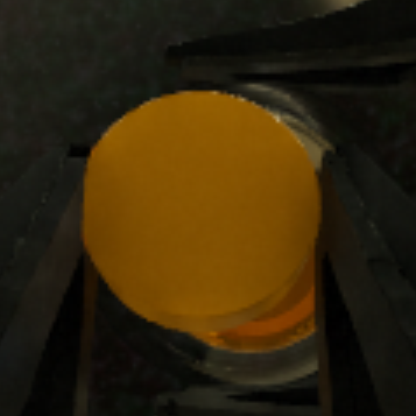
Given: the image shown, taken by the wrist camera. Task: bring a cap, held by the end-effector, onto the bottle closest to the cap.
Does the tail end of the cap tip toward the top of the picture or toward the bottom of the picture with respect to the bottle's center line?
up

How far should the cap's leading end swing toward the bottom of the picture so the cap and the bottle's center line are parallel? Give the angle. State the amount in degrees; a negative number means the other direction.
-14.3

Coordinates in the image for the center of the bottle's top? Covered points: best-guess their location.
(254, 258)

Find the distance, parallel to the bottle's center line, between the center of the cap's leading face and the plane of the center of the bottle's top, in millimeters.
Can't tell exactly from nearly end-on: probably 0 to 10 mm. A side view would help.

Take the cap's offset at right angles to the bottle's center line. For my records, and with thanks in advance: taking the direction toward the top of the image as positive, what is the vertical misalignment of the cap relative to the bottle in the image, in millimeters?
+5.0 mm

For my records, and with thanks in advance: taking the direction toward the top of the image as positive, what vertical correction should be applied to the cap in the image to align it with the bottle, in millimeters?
-5.0 mm

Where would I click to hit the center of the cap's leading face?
(200, 223)

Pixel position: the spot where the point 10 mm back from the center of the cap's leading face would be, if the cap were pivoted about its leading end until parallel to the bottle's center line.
(197, 225)

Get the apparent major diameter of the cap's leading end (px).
222 px

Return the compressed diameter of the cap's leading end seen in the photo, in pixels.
209 px

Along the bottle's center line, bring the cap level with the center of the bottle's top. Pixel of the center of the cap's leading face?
(201, 223)

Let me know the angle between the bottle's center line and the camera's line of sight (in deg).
4.1 degrees
